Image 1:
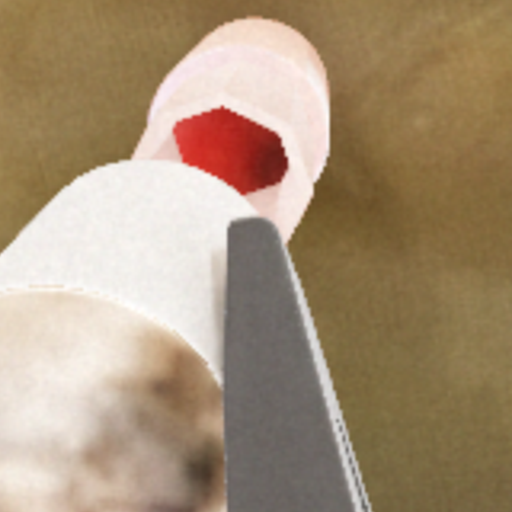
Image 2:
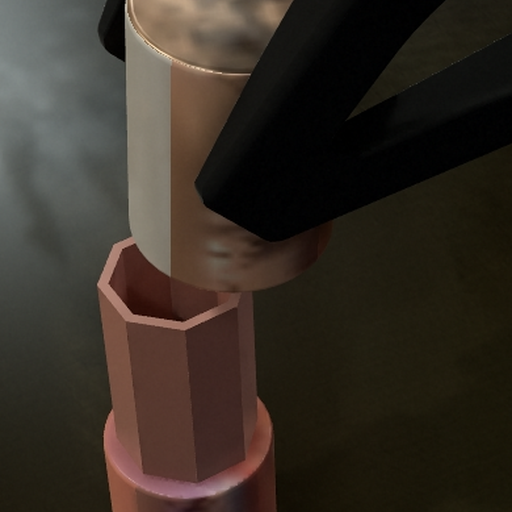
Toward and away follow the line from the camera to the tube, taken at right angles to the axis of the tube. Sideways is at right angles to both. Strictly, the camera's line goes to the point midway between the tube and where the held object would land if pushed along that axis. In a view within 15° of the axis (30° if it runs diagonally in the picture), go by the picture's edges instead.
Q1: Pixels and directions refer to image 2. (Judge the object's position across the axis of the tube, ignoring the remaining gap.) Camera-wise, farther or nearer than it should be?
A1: Nearer
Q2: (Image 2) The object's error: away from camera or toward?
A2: Toward the camera.
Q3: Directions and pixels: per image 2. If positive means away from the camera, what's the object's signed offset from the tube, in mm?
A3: -4.0 mm
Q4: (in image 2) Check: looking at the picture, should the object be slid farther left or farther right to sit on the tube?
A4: Farther left
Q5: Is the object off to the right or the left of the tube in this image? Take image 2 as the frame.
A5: The right
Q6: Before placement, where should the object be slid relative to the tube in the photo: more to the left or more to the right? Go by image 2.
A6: It should be slid more to the left.
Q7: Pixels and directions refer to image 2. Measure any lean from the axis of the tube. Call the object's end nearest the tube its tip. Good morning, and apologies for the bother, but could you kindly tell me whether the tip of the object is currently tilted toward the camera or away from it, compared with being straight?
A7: Away
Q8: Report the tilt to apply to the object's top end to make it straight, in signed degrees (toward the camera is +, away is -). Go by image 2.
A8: -2°
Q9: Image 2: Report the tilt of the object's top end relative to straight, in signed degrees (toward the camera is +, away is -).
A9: +2°
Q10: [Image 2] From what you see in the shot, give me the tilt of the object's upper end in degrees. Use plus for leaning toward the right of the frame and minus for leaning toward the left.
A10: 4°
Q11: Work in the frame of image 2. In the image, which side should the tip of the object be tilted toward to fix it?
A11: Right
